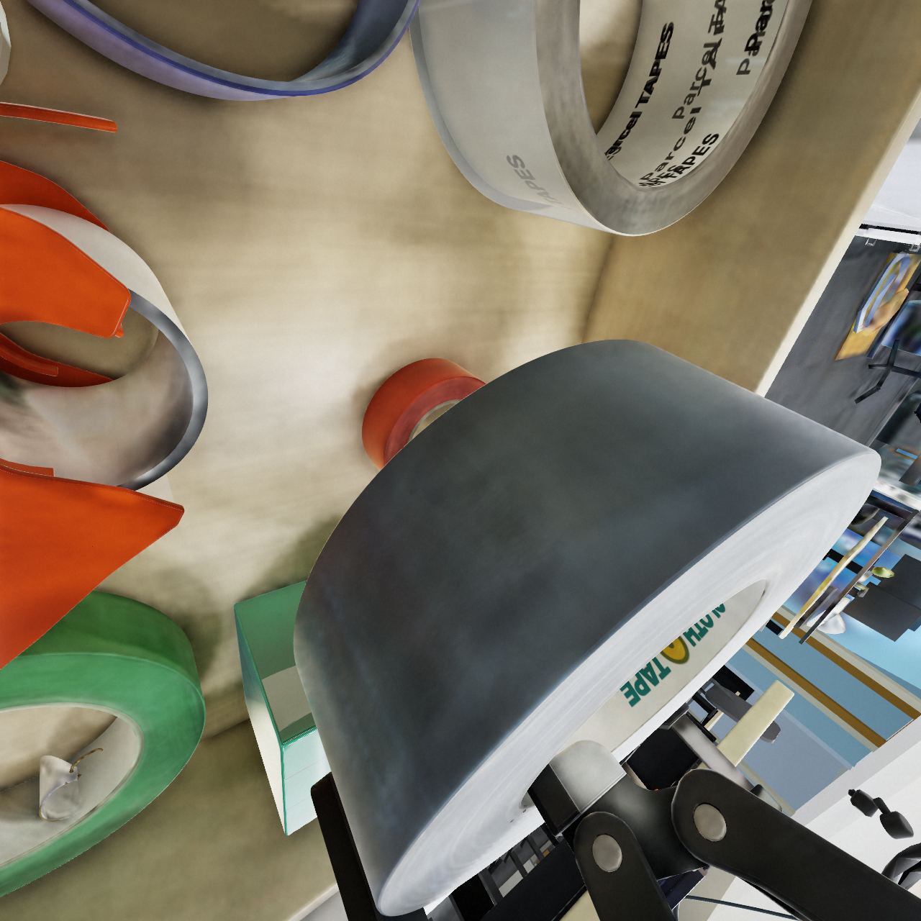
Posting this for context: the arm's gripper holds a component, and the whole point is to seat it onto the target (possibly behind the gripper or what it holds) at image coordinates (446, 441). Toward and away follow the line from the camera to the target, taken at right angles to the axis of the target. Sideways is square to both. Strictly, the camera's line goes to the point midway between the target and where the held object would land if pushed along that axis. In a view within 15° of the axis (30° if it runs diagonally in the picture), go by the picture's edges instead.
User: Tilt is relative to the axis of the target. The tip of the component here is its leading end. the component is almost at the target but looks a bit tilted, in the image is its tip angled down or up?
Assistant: its tip is angled up.
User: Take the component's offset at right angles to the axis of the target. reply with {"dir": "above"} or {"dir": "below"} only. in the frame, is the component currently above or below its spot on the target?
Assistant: {"dir": "below"}
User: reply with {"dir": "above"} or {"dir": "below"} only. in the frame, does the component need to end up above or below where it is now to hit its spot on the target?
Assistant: {"dir": "above"}
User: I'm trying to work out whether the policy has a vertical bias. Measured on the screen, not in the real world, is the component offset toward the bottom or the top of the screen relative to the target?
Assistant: Bottom
